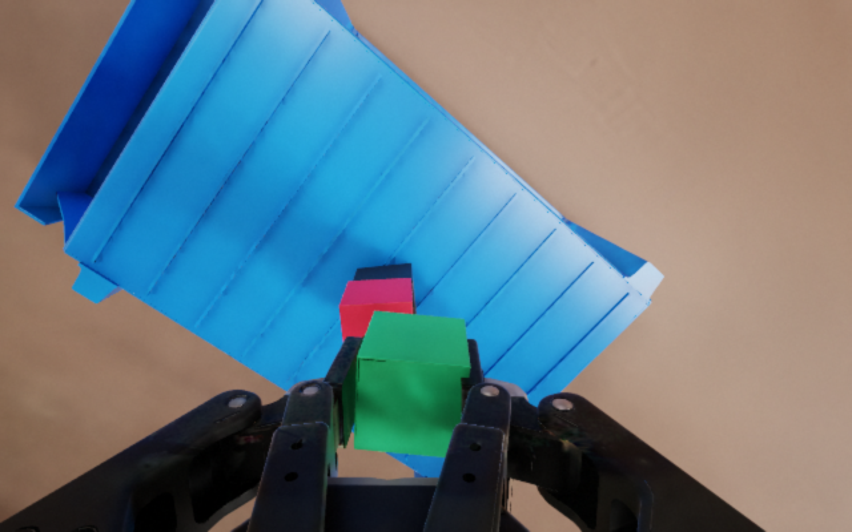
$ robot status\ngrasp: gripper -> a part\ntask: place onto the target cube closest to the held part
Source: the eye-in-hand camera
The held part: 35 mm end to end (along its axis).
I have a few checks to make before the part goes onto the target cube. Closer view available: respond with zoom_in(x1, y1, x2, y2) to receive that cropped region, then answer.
zoom_in(280, 190, 560, 470)
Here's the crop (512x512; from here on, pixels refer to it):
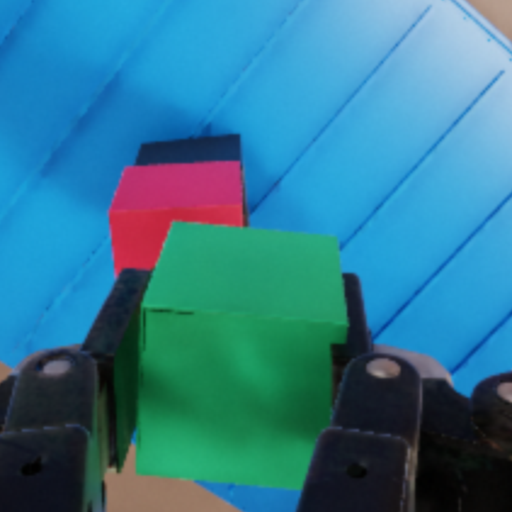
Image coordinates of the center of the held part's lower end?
[248, 301]
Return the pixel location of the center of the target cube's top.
[180, 268]
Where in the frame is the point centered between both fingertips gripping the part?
[247, 319]
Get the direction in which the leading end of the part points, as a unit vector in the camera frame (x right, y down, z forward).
[0.04, -0.30, 0.95]
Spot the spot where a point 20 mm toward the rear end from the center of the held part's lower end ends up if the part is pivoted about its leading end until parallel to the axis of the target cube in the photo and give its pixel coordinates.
[251, 353]
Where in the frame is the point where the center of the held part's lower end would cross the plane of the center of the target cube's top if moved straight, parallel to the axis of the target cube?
[244, 229]
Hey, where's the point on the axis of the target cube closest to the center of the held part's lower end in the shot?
[170, 346]
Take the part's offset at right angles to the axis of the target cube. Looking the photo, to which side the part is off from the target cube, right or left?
Right
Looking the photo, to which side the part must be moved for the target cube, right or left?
Left
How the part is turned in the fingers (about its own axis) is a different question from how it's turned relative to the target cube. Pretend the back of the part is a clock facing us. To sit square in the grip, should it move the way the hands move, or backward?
It should move backward, 7°.
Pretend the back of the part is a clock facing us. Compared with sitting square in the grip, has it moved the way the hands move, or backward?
It has moved the way the hands move, 7°.
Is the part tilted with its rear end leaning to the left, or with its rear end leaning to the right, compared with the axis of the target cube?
left
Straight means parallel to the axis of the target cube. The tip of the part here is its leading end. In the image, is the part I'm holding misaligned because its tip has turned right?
Yes
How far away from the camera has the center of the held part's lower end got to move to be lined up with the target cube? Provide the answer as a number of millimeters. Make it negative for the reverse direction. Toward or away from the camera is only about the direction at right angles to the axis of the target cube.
+11.8
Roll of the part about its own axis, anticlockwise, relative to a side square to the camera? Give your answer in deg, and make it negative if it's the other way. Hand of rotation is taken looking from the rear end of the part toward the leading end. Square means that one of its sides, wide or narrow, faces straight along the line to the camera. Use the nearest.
+2
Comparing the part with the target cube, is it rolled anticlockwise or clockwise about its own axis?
clockwise
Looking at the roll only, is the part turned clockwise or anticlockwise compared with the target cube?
clockwise
